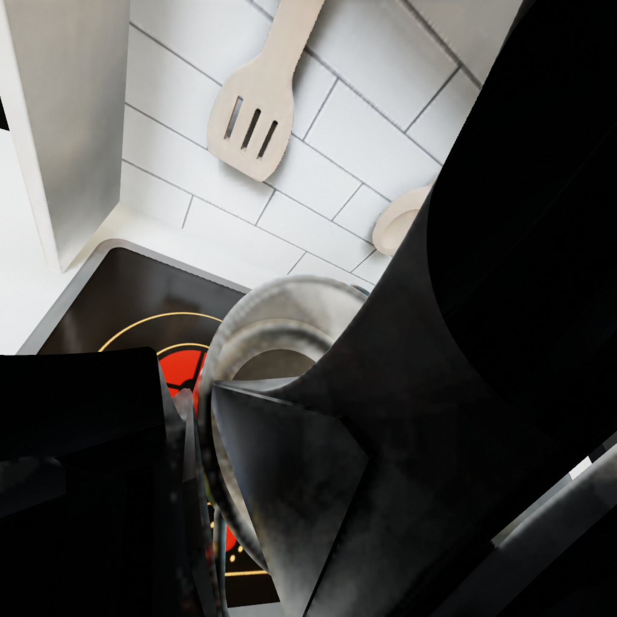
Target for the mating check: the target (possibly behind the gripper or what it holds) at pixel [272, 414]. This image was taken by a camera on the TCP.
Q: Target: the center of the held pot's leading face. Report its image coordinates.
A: (289, 414)
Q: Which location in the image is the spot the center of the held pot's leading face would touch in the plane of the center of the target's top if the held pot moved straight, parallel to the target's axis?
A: (264, 425)
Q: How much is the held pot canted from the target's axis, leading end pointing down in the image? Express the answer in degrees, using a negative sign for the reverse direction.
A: -4
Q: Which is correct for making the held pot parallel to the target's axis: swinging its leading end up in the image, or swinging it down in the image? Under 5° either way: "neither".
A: neither
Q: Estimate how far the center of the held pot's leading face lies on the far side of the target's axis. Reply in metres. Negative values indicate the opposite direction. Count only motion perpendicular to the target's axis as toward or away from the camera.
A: -0.0085
